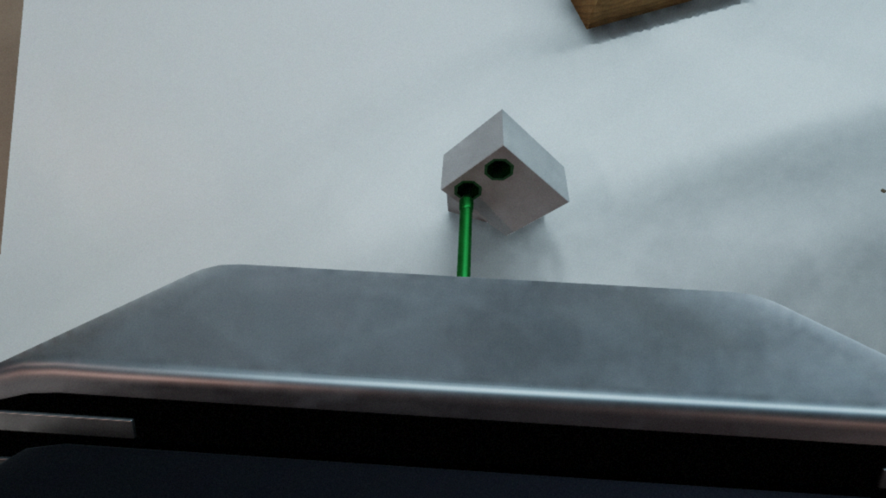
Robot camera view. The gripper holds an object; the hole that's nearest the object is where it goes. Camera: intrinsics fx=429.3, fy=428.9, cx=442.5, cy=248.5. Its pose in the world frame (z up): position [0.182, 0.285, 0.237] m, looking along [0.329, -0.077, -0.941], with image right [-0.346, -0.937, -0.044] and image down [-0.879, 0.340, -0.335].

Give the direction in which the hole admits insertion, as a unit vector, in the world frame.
[0.88, -0.37, -0.30]

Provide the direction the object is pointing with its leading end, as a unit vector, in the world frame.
[0.90, -0.38, -0.22]

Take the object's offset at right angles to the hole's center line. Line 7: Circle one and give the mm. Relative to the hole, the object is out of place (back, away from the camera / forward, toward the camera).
Back, away from the camera, 1.6 mm

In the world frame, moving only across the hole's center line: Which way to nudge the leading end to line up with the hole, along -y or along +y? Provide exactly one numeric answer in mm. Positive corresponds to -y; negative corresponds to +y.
0.6

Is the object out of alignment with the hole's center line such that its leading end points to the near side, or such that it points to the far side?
near side

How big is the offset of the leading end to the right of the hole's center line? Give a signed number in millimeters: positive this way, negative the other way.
-0.5

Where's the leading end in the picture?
(466, 195)

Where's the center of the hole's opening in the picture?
(467, 190)

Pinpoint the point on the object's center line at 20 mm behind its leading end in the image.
(465, 233)

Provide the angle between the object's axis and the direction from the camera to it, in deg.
50.8

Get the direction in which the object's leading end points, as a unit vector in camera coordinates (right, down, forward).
[0.06, -0.85, 0.53]

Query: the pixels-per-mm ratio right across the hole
2.3

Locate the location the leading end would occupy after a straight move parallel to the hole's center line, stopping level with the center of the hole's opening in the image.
(466, 193)

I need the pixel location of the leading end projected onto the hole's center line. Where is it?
(467, 192)

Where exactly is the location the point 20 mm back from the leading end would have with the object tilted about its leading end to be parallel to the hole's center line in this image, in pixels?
(465, 231)
